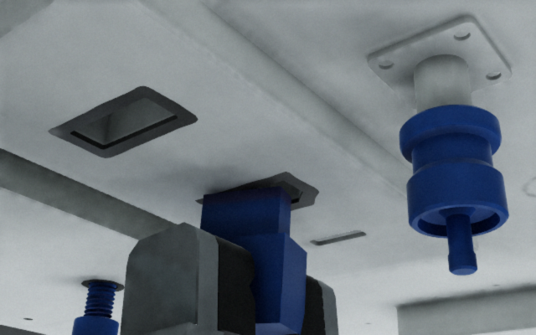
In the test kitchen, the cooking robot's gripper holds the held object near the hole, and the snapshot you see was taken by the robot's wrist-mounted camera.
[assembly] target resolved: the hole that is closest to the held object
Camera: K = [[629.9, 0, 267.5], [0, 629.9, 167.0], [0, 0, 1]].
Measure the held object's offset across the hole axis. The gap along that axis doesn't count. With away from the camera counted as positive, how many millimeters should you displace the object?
2.0 mm
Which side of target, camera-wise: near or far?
Near.
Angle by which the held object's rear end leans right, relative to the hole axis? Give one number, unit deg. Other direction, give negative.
-1
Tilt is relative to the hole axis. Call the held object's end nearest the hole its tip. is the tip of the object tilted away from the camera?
no
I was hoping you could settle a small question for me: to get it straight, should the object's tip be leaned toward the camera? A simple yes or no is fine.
No
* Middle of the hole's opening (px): [262, 199]
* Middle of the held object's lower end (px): [249, 197]
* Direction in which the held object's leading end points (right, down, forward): [0.06, -0.90, 0.43]
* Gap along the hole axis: 0.06 cm
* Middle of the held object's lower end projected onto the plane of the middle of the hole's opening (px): [249, 195]
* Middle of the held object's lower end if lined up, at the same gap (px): [262, 202]
